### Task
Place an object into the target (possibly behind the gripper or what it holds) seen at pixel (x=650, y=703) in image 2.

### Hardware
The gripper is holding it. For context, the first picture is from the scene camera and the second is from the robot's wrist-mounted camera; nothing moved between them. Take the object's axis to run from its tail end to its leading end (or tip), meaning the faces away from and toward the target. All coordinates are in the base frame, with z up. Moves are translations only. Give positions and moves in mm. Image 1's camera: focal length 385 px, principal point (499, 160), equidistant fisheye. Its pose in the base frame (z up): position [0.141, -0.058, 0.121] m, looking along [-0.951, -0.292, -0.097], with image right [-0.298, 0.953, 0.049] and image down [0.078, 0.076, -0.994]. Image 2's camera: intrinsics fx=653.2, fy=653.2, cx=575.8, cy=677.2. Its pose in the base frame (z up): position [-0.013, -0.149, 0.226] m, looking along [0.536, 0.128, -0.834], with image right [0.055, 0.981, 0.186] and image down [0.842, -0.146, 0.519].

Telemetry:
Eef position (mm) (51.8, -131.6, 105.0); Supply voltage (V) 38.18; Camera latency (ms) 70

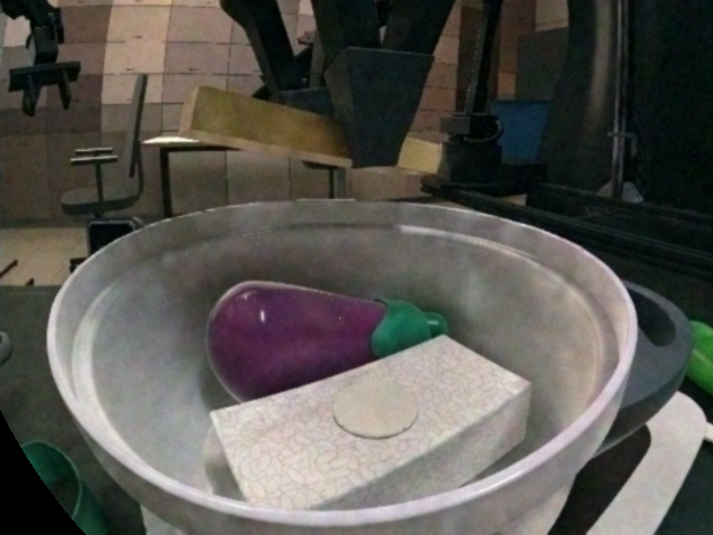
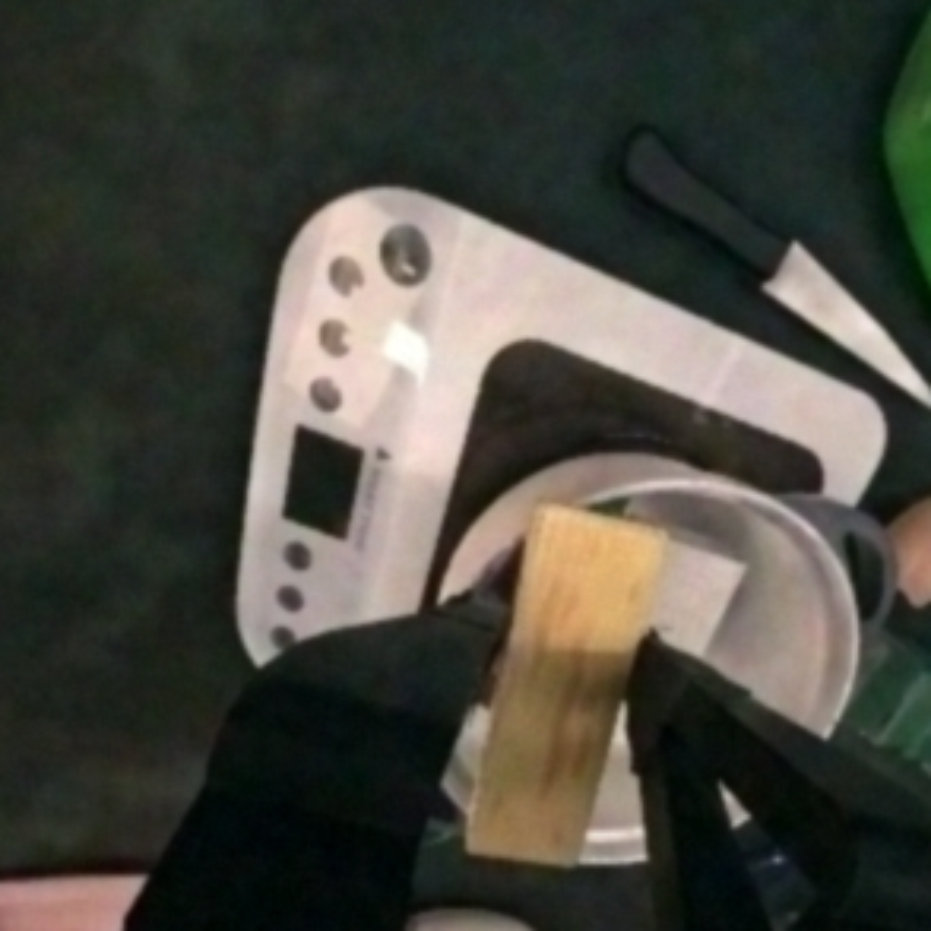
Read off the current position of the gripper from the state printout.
(51.8, -131.6, 105.0)
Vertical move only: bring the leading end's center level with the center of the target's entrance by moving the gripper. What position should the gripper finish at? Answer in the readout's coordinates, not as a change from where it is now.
(51.8, -131.6, 86.5)
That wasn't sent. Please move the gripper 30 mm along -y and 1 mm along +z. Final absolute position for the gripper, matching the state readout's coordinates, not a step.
(51.8, -161.6, 106.0)
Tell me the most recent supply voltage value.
38.18 V
